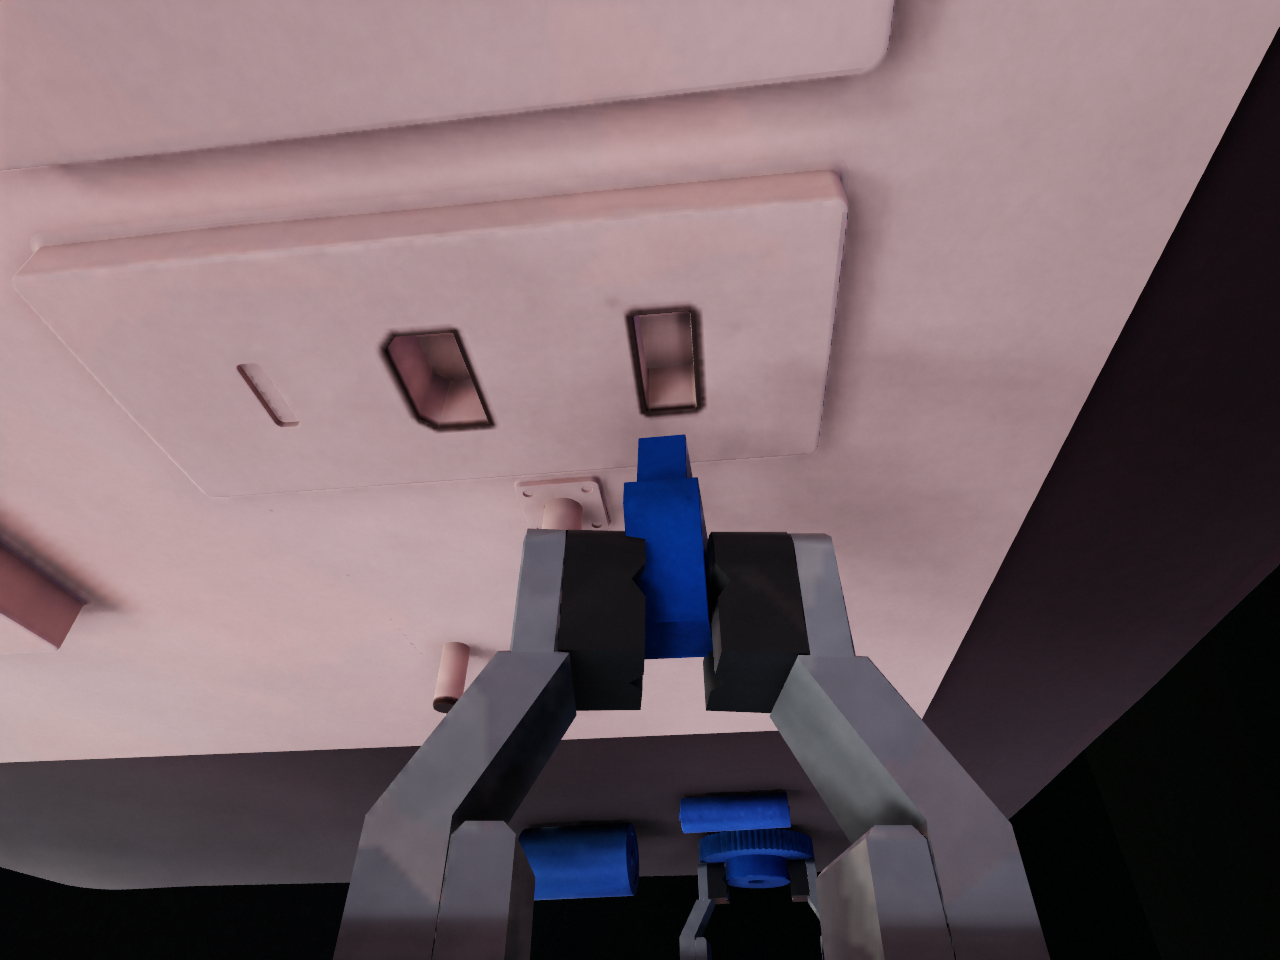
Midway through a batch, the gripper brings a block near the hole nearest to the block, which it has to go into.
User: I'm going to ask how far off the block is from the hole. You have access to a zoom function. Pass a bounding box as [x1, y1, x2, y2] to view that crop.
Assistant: [300, 190, 890, 780]
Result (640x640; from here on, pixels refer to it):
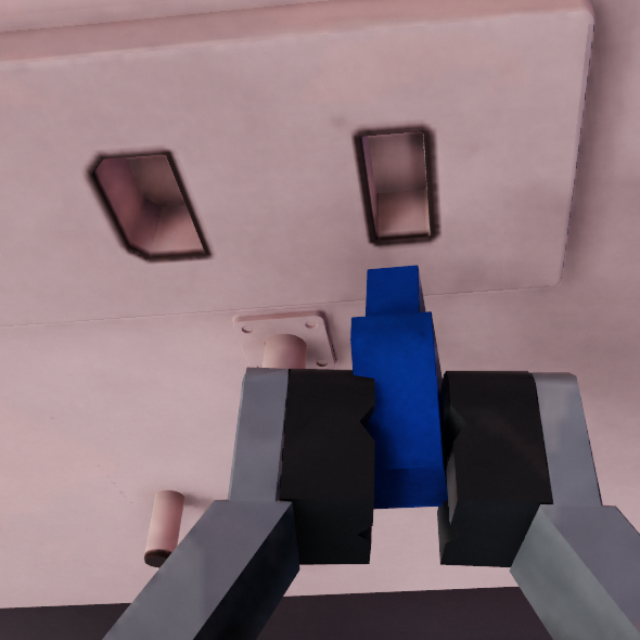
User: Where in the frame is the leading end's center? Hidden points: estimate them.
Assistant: (401, 312)
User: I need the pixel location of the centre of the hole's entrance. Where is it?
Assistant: (397, 190)
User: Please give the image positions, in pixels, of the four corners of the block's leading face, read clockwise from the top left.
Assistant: (366, 269), (417, 263), (432, 349), (387, 354)
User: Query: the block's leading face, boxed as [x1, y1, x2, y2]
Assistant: [366, 263, 432, 354]
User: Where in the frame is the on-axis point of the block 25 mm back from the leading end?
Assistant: (405, 485)
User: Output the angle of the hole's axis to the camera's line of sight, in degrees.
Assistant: 41.8 degrees
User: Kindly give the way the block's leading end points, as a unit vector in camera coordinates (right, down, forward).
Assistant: [0.01, -0.77, 0.64]
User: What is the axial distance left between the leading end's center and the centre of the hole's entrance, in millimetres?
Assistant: 20.4 mm
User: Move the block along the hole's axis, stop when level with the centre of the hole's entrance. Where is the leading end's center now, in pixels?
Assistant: (397, 205)
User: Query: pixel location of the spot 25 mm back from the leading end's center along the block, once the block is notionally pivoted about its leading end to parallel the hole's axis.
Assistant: (408, 485)
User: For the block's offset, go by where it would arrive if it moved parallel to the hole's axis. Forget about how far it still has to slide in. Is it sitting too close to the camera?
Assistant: No
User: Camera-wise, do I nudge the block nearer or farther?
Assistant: nearer
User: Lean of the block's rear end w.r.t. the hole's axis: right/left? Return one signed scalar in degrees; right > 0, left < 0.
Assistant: -0.6
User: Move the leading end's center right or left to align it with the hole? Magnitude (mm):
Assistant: right, 0.2 mm
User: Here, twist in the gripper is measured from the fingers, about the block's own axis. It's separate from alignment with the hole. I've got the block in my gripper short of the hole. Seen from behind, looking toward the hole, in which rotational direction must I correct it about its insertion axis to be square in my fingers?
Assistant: Clockwise
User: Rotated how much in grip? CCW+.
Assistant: +10.8°
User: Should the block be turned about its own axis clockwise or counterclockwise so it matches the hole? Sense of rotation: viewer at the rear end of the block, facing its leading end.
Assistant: clockwise
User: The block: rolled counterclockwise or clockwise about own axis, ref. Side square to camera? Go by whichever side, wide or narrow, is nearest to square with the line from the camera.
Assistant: counterclockwise
